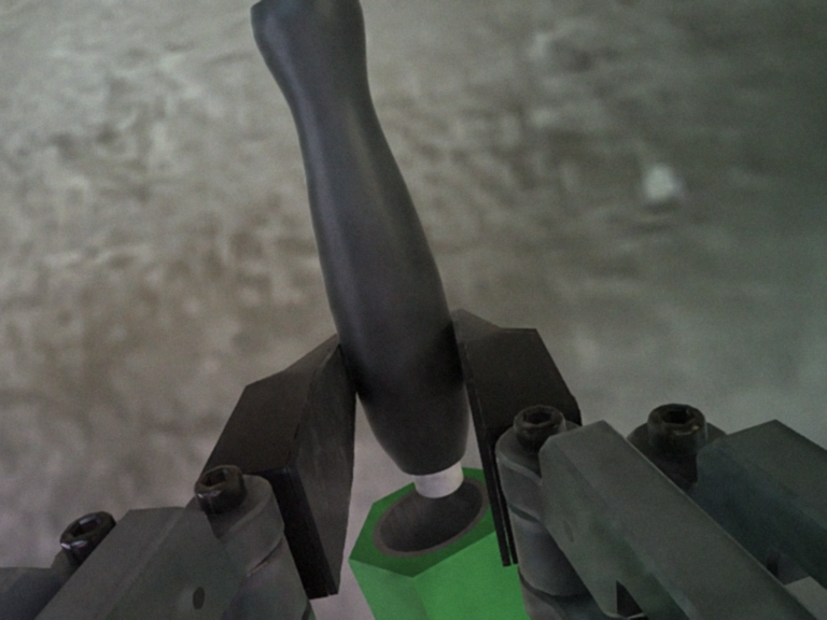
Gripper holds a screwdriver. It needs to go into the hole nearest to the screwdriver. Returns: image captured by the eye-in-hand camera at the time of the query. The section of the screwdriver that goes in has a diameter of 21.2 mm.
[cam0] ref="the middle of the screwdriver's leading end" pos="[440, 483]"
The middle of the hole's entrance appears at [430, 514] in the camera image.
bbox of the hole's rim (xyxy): [380, 481, 482, 551]

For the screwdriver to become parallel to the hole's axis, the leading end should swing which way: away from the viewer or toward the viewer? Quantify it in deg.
toward, 6°
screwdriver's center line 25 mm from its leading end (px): [410, 379]
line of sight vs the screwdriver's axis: 56°
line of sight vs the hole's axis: 60°
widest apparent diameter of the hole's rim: 111 px
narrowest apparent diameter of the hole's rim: 57 px
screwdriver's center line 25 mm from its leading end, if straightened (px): [396, 379]
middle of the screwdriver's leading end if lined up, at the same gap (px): [425, 501]
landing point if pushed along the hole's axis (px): [445, 495]

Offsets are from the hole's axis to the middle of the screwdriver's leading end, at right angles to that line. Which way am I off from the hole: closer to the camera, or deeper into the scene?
Deeper into the scene.

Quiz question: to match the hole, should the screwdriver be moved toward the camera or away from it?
Toward it
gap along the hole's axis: 3 mm
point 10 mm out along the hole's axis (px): [412, 472]
